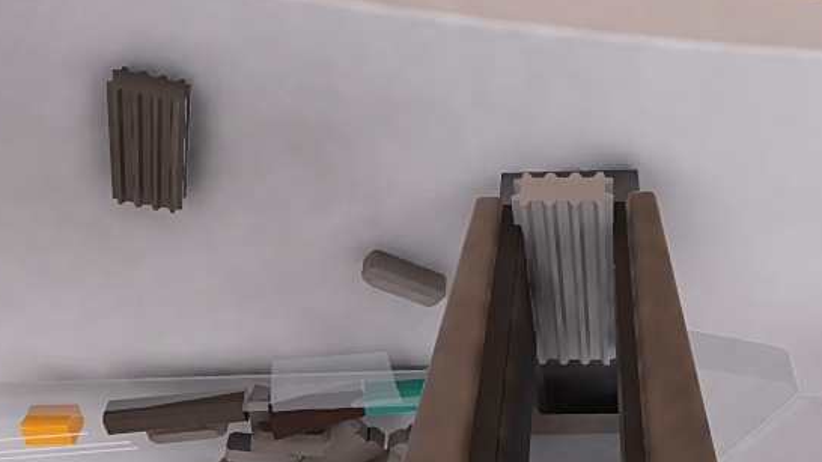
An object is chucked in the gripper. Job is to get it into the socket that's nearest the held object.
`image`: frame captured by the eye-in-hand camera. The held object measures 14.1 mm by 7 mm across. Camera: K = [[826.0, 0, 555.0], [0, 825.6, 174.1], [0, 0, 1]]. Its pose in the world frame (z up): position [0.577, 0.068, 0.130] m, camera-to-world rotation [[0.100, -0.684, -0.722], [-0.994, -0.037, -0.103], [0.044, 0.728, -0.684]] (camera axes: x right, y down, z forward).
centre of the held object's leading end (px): (574, 347)
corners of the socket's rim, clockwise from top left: (534, 364), (626, 363), (629, 413), (532, 414)
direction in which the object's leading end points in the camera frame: [0.06, 0.76, 0.65]
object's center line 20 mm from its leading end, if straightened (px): (570, 277)
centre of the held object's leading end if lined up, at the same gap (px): (577, 347)
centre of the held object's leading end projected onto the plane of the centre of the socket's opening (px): (577, 389)

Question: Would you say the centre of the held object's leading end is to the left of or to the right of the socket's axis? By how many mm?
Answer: 1 mm left

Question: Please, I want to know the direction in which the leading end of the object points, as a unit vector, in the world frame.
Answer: [-0.98, -0.16, 0.11]

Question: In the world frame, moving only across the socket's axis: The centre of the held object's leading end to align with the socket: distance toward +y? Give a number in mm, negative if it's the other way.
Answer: -1

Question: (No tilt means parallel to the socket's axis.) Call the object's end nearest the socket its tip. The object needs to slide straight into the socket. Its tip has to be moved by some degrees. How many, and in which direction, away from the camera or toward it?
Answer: 6 degrees, away from the camera.

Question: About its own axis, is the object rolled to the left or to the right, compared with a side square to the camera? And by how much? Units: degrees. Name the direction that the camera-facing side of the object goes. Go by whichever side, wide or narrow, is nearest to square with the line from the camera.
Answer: 6° left

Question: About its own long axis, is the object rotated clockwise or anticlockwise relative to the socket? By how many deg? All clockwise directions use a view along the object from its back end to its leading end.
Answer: 2° clockwise

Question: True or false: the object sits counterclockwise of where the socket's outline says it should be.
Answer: False.

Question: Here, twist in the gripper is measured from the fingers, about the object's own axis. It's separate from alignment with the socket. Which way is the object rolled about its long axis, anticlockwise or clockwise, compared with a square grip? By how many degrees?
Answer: 2° clockwise

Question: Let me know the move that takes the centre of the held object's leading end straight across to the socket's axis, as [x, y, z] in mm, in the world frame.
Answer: [0.1, -0.6, 0.0]

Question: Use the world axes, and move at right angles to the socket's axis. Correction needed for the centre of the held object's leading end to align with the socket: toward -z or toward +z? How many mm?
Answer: 0 mm
